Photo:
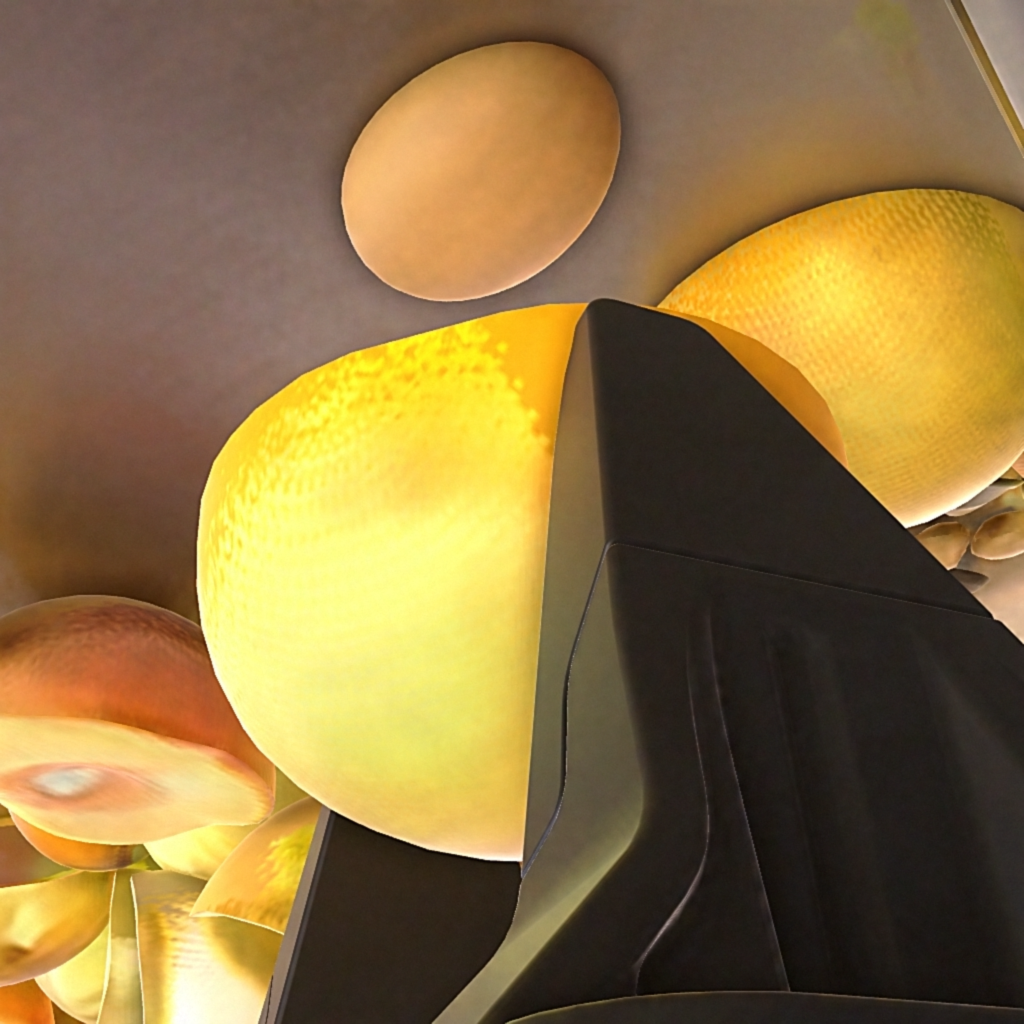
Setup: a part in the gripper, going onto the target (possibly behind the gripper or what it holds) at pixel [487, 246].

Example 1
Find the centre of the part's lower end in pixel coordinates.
(526, 527)

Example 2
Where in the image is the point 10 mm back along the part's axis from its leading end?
(534, 609)

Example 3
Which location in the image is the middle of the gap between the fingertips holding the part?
(508, 532)

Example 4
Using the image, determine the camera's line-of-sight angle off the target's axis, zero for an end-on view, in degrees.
45°

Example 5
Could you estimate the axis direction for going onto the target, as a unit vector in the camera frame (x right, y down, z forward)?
[-0.09, -0.83, 0.55]

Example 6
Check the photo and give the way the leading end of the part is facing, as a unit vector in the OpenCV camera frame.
[-0.07, -0.79, 0.60]

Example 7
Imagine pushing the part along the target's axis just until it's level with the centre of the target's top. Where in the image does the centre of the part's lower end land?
(496, 271)

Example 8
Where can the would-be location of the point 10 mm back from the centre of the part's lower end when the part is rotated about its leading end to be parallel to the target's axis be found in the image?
(535, 612)

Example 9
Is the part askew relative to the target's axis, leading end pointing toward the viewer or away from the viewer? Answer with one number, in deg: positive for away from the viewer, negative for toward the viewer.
+4

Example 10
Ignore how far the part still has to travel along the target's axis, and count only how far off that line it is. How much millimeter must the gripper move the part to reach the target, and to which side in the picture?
1 mm to the left

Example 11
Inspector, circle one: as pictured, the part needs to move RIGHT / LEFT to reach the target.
Left

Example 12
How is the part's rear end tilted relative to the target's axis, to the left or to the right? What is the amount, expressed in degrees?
left, 1°

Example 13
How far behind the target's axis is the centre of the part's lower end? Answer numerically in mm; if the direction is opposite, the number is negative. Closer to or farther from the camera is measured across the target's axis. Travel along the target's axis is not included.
+4

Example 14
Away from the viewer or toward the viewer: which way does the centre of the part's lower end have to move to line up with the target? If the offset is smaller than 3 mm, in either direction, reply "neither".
toward
